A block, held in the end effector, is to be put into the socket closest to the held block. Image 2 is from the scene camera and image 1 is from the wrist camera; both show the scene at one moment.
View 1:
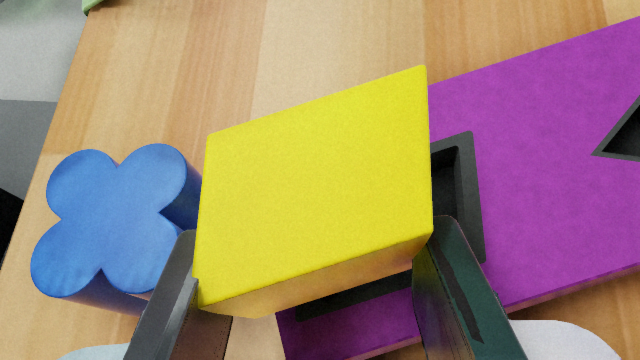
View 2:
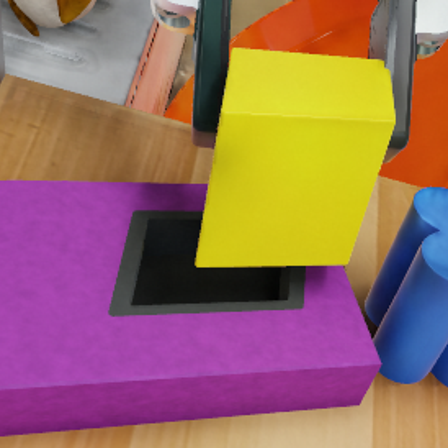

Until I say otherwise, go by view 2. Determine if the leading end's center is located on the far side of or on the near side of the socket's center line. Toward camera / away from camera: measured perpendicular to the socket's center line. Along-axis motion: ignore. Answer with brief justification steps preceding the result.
View 2: leading end at (276, 231), socket at (217, 259)
View 1: leading end at (334, 232), socket at (388, 220)
Let g be the gap along the axis, d the offset away from view 2's camera, and s the offset to the right in view 2
s ≈ 12.2 mm
In view 2 it looks 10.6 mm out along the axis: 0.72 g + 0.69 d - 0.03 s = 10.6
In view 1 it looks -2.2 mm out along the axis: 0.33 g - 0.94 d + 0.13 s = -2.2
Solving: g = 8.5 mm, d = 7.0 mm
Answer: Far side

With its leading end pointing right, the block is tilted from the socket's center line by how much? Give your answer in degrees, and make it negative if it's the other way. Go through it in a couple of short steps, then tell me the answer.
Leading end at (276, 231)
30 mm back along its center line: (302, 125)
If it were straight, that would be at (307, 134)
The difference has a component of 6.5 px left
At about 4.43 px/mm, that's 6.5 / 4.43 = 1.5 mm
Its top leans asin(1.5 / 30) = 3° that way, so its leading end points right
Answer: +3

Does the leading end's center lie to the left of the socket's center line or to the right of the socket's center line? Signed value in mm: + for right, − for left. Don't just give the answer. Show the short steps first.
Leading end at (276, 231), socket at (217, 259)
Gap along the axis ≈ 8.4 mm
Pushed straight in, it lands at (268, 255)
Its miss has a component of 47.8 px right
Scale that way ≈ 3.91 px/mm
Offset = 47.8 / 3.91 = 12.2 mm
Answer: +12.2

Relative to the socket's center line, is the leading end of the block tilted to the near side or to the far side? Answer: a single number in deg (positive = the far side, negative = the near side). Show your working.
If it were straight, the block would be seen about 49° from end-on
It's seen about 55° from end-on
Its top leans 55 - 49 = 6° to the far side, so its leading end points to the near side
Answer: -6

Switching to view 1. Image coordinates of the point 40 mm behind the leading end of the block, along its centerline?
(312, 182)

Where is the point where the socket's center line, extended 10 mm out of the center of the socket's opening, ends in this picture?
(388, 207)

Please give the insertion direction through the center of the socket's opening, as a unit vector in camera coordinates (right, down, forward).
[0.15, 0.41, 0.90]

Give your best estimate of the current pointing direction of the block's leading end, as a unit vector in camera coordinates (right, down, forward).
[0.12, 0.30, 0.95]

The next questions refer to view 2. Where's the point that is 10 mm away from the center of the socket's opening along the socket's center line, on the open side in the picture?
(224, 230)

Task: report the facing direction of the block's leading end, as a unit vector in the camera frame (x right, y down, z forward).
[-0.23, 0.67, 0.71]

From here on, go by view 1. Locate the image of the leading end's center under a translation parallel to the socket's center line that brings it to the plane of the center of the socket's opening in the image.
(338, 242)
